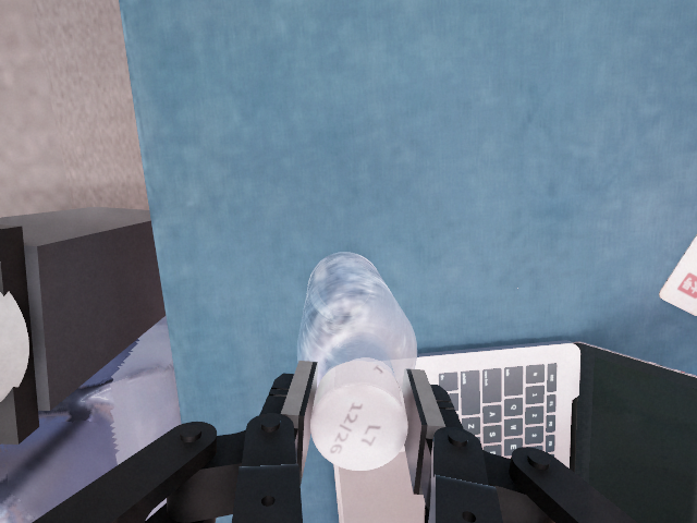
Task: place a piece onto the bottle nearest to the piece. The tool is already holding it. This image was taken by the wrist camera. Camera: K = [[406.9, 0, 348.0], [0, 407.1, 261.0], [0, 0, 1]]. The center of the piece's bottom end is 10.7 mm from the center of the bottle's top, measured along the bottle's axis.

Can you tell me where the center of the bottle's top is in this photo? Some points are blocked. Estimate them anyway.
[364, 388]
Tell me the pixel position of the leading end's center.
[358, 401]
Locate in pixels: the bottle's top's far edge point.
[368, 418]
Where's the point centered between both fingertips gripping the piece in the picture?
[359, 397]
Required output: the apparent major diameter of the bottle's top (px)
67
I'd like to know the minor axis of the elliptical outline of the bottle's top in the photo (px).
61
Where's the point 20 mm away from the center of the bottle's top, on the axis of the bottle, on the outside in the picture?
[369, 418]
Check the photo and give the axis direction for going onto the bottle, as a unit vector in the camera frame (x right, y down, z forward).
[-0.04, -0.20, 0.98]
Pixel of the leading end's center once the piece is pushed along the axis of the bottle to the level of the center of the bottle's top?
[356, 387]
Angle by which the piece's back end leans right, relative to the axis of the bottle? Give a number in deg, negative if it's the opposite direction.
-4
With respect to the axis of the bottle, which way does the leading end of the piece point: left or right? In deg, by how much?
4° right
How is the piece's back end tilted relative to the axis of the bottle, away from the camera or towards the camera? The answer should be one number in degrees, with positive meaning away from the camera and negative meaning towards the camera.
-1
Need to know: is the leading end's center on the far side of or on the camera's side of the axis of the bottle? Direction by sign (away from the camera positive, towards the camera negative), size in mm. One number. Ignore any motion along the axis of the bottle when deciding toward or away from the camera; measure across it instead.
-1.2
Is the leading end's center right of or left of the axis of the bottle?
Left
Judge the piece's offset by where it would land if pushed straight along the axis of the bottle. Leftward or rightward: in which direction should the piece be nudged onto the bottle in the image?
Rightward
